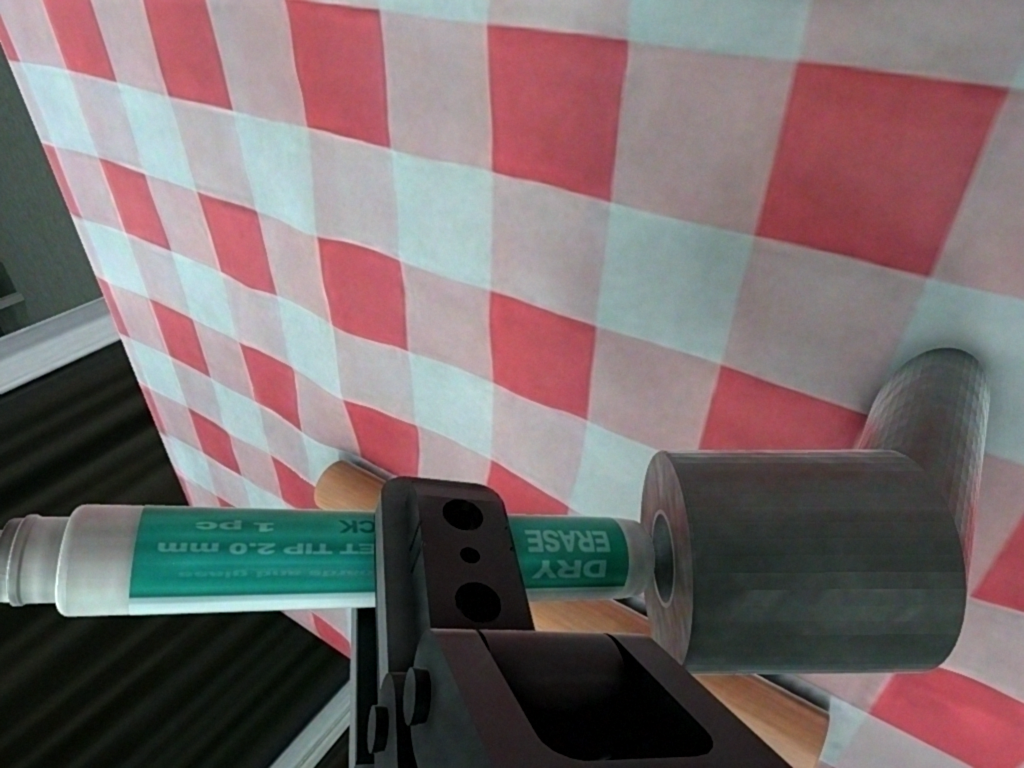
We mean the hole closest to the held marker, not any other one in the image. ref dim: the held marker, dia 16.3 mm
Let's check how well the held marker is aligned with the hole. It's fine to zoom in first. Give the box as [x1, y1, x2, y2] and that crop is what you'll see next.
[490, 390, 750, 650]
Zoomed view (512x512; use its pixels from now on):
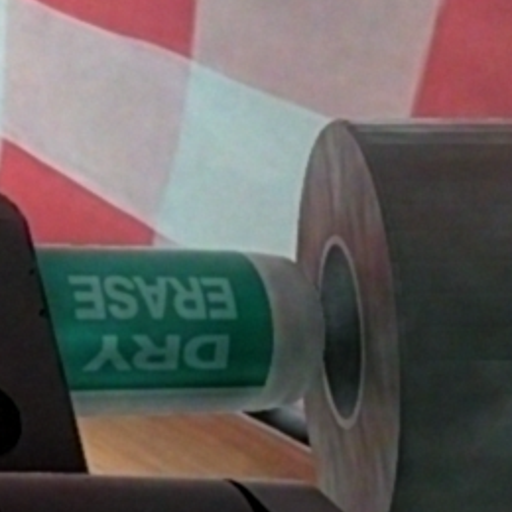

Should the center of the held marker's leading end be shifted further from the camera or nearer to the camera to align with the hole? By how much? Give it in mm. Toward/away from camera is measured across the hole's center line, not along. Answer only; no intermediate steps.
4.6 mm nearer

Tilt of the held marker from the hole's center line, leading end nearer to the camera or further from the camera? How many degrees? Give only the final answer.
22 degrees further

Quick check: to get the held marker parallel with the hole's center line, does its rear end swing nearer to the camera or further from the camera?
further

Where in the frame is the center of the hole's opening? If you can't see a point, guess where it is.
(339, 330)

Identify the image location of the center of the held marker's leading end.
(287, 329)

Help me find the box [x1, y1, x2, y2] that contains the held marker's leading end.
[247, 254, 330, 405]

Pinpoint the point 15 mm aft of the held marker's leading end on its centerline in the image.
(161, 329)

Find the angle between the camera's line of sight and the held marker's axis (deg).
56

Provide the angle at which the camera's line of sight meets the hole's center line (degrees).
77

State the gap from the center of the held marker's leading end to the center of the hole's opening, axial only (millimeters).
4.4

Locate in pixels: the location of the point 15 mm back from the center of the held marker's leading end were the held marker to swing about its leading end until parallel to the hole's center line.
(144, 329)

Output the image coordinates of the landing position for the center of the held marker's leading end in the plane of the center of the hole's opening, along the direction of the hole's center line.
(328, 329)
